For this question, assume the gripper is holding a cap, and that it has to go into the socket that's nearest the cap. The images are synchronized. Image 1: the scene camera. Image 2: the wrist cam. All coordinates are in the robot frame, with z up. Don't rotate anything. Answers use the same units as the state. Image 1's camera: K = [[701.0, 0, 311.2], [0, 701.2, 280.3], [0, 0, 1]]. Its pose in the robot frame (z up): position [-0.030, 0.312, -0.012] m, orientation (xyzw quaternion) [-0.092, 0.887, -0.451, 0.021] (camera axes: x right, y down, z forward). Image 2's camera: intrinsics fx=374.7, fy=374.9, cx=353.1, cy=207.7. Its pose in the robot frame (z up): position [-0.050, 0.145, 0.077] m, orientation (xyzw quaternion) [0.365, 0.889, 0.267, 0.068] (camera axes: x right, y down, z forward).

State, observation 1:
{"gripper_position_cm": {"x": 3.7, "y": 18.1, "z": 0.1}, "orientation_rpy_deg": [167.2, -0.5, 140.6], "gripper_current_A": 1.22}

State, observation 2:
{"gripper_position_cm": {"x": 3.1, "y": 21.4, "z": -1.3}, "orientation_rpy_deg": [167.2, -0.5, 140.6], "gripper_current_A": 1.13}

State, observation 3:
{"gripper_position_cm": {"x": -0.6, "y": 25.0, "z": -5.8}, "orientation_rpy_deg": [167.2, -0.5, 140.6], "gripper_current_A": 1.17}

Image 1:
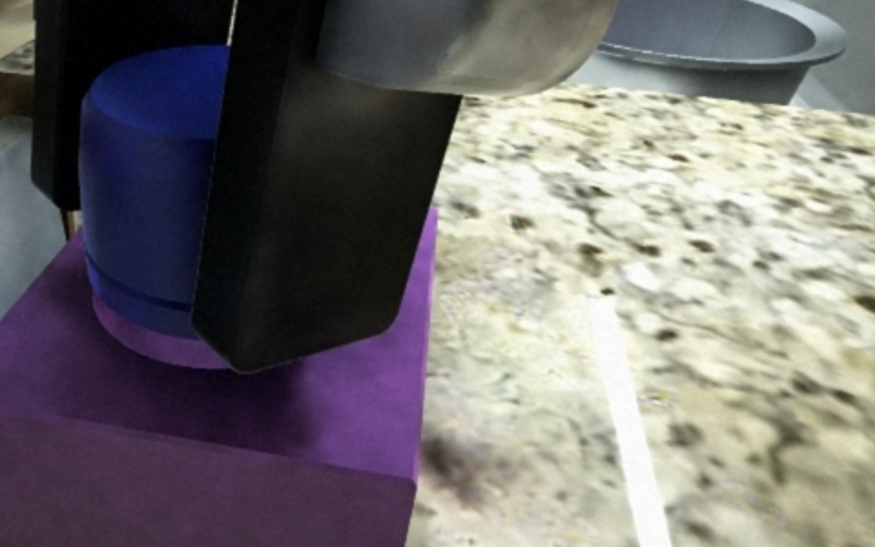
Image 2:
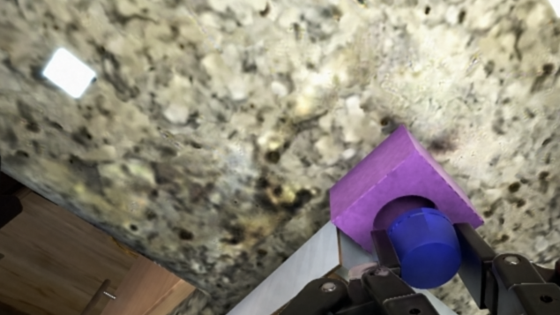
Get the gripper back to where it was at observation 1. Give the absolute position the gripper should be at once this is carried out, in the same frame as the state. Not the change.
{"x": 3.7, "y": 18.1, "z": 0.1}

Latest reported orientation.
[167.2, -0.5, 140.6]

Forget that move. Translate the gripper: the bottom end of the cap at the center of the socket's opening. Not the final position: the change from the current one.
{"x": 0.2, "y": -0.4, "z": -0.6}
